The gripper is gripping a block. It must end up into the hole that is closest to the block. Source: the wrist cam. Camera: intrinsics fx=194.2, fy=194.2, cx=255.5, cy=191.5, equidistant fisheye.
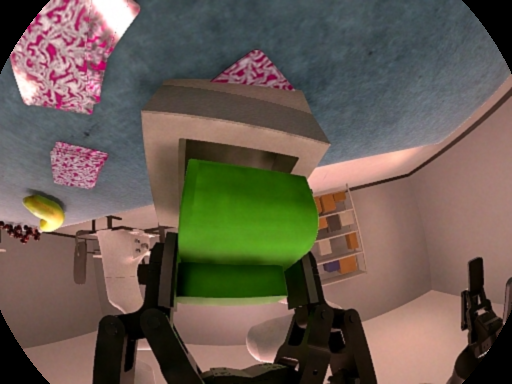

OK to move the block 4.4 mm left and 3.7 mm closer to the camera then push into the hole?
Yes. It's already straight, so go ahead.
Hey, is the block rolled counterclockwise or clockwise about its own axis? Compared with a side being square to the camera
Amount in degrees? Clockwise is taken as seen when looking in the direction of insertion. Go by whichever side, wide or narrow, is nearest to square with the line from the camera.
clockwise, 15°
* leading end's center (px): (237, 205)
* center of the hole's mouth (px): (230, 188)
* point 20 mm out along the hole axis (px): (230, 216)
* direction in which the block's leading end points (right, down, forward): [-0.10, -0.75, 0.65]
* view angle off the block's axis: 53°
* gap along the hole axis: 10.1 mm
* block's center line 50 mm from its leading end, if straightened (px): (242, 290)
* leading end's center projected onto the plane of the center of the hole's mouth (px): (237, 192)
